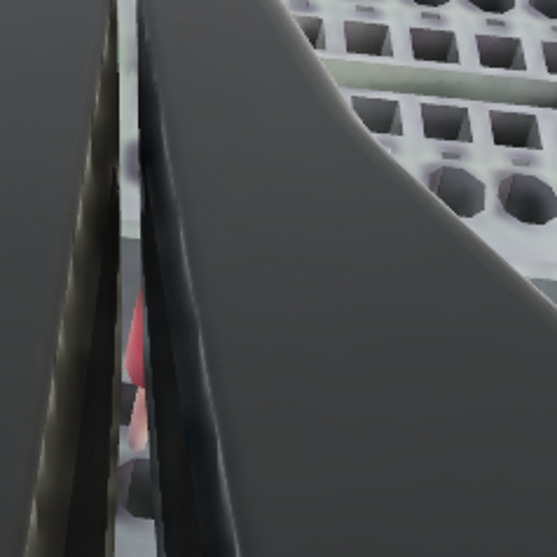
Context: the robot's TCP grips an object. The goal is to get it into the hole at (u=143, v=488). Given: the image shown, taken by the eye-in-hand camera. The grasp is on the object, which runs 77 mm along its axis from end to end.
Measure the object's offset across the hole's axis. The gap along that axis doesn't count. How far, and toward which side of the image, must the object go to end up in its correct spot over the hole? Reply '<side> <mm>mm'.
right 0.9mm
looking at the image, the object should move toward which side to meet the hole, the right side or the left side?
the right side
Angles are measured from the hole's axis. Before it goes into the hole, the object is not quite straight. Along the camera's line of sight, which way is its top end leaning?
Toward the camera
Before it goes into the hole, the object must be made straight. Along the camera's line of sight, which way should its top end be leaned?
Away from the camera
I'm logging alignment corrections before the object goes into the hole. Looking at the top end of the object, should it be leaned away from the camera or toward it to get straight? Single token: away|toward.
away
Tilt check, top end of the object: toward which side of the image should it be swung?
Right
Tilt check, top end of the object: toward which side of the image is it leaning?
Left
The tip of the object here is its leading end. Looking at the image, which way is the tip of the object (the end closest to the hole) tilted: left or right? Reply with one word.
right
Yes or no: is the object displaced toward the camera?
No
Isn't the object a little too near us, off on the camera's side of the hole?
No
